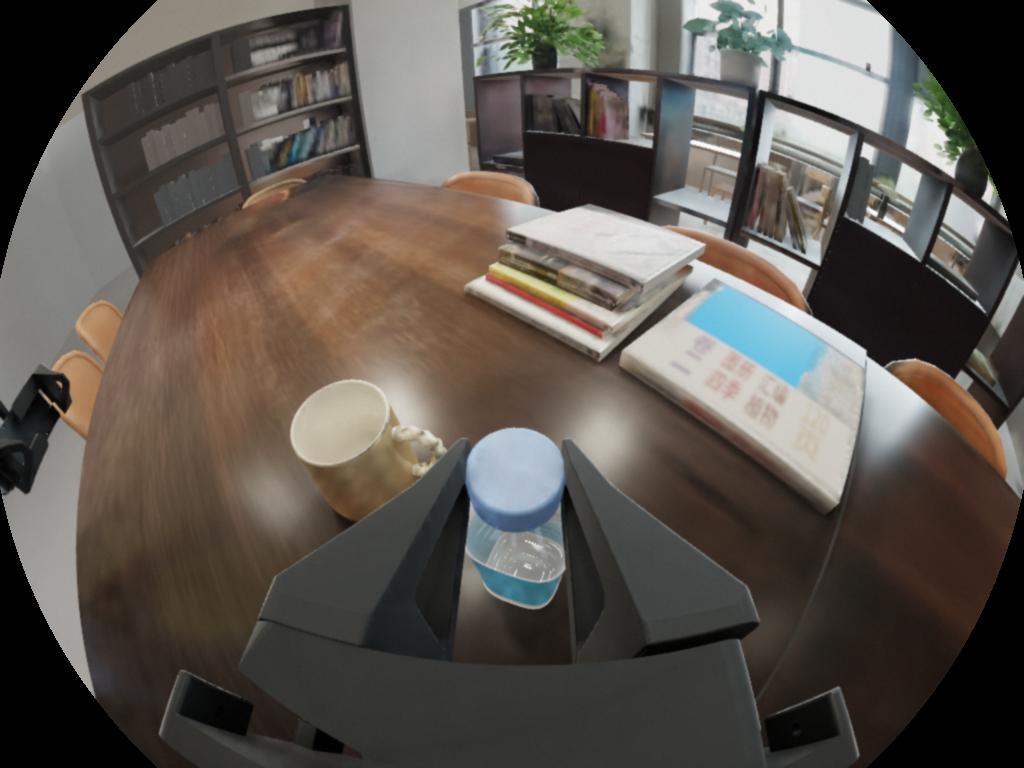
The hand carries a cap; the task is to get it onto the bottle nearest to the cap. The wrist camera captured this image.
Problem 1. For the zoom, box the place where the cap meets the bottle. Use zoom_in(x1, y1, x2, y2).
zoom_in(420, 390, 640, 610)
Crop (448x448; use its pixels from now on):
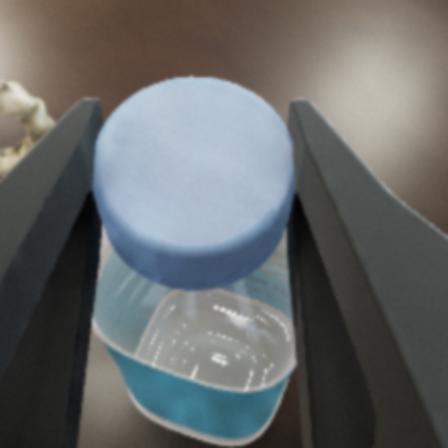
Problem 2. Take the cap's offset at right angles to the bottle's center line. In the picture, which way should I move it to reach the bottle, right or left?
right
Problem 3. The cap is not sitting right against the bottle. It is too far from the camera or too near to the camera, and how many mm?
Too near to the camera, by 14 mm.
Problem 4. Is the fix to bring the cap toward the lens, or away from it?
Away from the lens, 14 mm.
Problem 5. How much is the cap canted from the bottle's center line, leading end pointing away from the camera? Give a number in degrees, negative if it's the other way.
4
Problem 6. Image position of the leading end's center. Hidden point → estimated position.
(195,202)
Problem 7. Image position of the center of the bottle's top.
(211,139)
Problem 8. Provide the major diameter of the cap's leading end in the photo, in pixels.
188
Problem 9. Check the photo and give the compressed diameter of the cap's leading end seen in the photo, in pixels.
169
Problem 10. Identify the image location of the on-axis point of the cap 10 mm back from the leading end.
(194,176)
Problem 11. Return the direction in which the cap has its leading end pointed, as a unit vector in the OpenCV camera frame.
[0.02, 0.65, 0.76]
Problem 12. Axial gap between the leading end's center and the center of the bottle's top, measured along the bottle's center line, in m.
0.003 m
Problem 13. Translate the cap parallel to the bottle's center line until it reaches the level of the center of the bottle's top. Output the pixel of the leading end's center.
(195,211)
